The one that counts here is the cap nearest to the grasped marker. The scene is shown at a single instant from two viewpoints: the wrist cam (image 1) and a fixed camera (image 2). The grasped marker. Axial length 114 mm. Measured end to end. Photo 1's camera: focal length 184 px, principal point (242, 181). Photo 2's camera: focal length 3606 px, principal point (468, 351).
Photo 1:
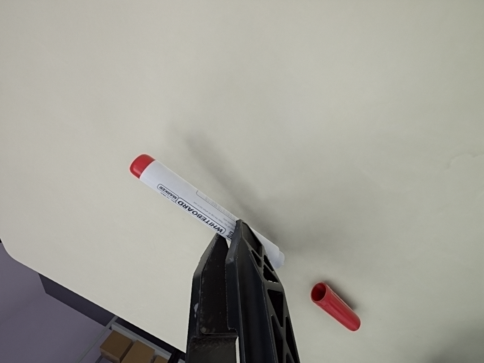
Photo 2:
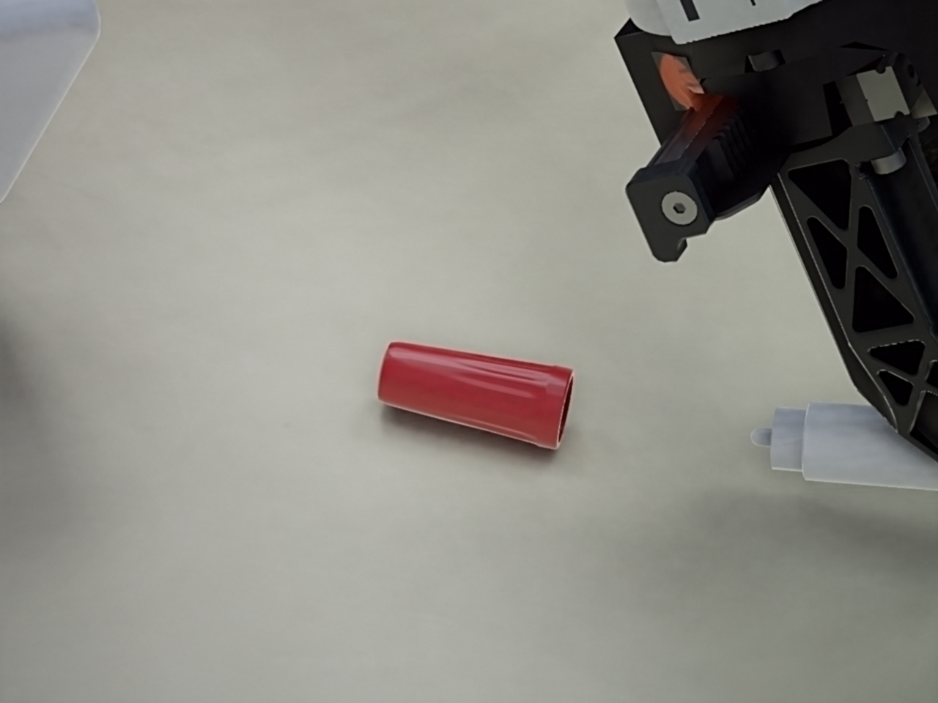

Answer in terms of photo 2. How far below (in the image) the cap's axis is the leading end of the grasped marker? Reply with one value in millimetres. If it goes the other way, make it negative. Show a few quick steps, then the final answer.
Leading end at (751, 436), cap at (565, 409)
Gap along the axis ≈ 34.8 mm
Pushed straight in, it lands at (567, 397)
Its miss has a component of 12.2 px up in the image
Scale that way ≈ 5.38 px/mm
Offset = 12.2 / 5.38 = 2.3 mm
Answer: -2.3
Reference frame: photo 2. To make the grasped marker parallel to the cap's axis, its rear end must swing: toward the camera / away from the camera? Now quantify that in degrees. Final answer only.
6° away
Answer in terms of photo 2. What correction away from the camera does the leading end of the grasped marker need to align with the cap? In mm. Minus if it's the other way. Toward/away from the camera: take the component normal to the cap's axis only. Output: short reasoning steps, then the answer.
Photo 2: leading end at (751, 436), cap at (565, 409)
Photo 1: leading end at (283, 264), cap at (318, 292)
Let g be the gap along the axis, d the offset away from photo 2's camera, and s the offset downward in photo 2
s ≈ -2.3 mm
In photo 2 it looks 34.5 mm out along the axis: 1.0 g + 0.08 d = 34.5
In photo 1 it looks 25.7 mm out along the axis: 0.79 g + 0.59 d + 0.17 s = 25.7
Solving: g = 34.7 mm, d = -2.2 mm
Answer: 2.2
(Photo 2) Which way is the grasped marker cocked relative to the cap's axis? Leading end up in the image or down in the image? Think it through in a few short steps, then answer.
Leading end at (751, 436)
20 mm back along its center line: (859, 444)
If it were straight, that would be at (857, 458)
The difference has a component of 14.1 px up in the image
At about 5.44 px/mm, that's 14.1 / 5.44 = 2.6 mm
Its rear end leans asin(2.6 / 20) = 7° that way, so its leading end points down in the image
Answer: down
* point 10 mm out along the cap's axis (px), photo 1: (308, 283)
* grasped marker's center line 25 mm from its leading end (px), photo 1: (255, 244)
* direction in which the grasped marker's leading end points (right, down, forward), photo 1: [0.77, 0.60, 0.20]
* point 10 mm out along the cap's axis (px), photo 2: (618, 420)
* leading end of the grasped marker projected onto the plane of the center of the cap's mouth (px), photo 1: (319, 296)
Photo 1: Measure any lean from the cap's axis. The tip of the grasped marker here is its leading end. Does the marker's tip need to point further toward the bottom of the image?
Yes
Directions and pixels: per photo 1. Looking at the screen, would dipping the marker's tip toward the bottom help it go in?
Yes
